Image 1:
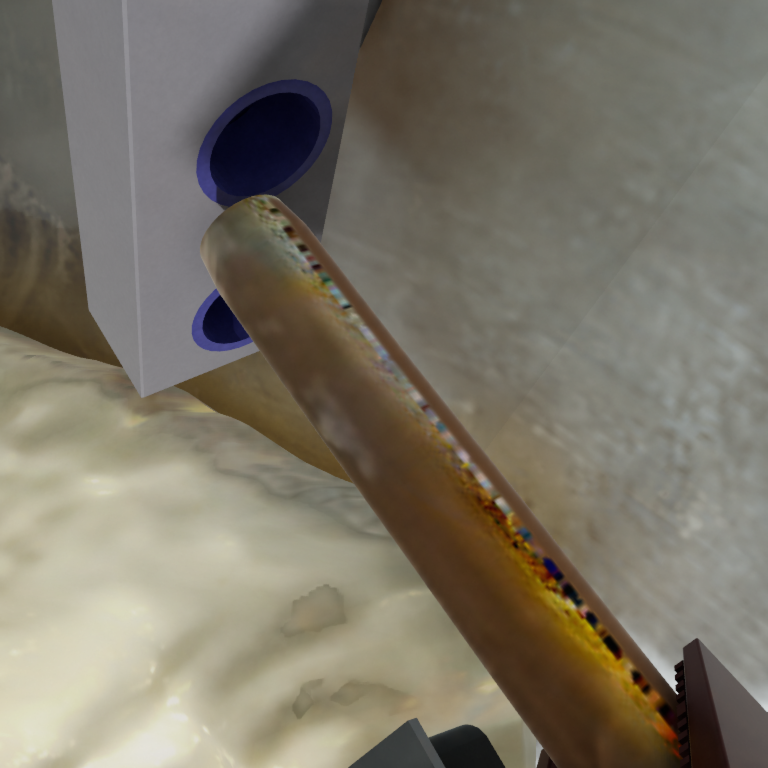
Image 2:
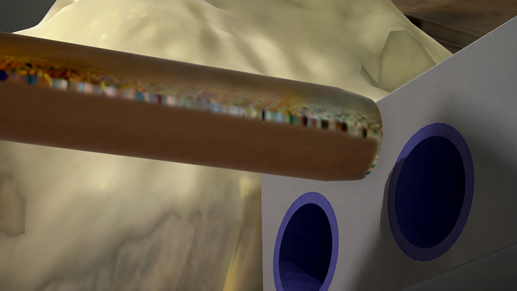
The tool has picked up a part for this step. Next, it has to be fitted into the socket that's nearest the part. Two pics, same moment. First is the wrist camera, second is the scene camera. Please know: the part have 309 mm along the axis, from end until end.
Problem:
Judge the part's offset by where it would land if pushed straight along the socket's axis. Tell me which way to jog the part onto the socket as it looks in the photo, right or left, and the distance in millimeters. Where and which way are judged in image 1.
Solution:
Right, 18 millimeters
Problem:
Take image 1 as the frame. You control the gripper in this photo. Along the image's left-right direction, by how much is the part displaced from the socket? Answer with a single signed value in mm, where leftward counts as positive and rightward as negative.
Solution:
+18 mm
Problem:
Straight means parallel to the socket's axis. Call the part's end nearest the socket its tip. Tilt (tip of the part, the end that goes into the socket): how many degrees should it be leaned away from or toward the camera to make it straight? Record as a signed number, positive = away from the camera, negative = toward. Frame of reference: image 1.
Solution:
3°
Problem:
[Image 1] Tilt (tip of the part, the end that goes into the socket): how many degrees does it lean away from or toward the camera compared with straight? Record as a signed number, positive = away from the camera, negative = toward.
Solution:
-3°
